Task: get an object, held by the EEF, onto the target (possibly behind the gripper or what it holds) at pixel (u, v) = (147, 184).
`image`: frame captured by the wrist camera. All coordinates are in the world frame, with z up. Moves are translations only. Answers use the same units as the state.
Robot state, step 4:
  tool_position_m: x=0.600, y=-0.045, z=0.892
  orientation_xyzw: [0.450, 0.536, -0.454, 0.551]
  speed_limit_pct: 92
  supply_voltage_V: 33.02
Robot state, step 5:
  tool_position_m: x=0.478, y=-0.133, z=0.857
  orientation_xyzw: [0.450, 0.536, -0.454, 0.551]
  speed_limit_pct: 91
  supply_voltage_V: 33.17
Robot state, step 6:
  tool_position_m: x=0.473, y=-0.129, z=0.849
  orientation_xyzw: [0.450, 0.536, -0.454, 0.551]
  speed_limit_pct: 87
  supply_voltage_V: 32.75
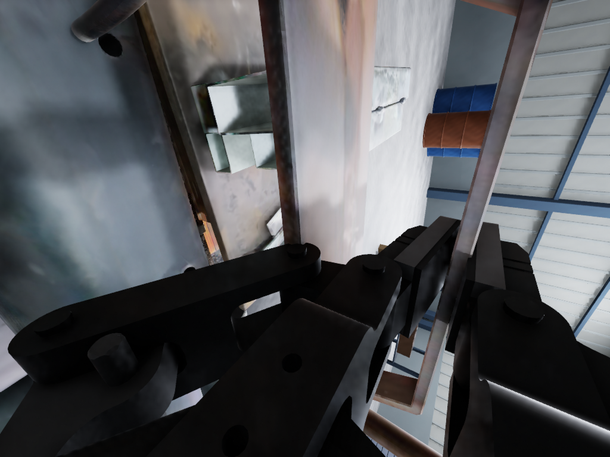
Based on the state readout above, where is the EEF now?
x=0.473, y=-0.129, z=0.849
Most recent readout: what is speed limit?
87%
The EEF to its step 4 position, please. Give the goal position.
x=0.600, y=-0.045, z=0.892
